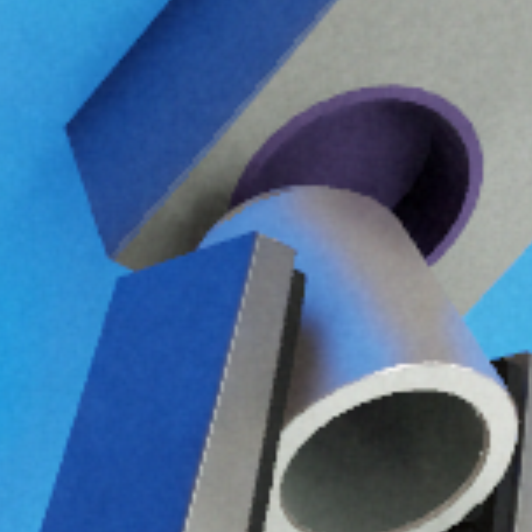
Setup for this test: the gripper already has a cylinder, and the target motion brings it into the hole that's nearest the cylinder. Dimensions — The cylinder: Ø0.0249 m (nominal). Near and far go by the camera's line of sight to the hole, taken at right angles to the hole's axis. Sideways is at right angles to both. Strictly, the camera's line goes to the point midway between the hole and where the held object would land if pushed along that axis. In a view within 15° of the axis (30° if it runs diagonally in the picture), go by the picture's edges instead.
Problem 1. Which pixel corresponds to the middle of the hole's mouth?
(359, 203)

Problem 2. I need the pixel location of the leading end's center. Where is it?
(287, 267)

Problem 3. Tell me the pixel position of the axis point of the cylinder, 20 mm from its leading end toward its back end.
(347, 390)

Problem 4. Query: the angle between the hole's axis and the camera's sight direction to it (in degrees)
42.2

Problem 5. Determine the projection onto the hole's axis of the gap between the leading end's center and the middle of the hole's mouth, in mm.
3.8

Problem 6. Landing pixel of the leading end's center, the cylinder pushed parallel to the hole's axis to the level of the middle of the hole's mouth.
(276, 246)

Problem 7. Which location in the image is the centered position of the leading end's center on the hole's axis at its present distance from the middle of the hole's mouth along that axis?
(372, 223)

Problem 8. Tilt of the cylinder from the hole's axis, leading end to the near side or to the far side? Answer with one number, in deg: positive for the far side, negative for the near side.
2.8

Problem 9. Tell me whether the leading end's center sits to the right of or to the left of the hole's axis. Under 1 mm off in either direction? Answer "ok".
left

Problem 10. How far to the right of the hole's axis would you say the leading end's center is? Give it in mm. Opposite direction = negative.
-9.9
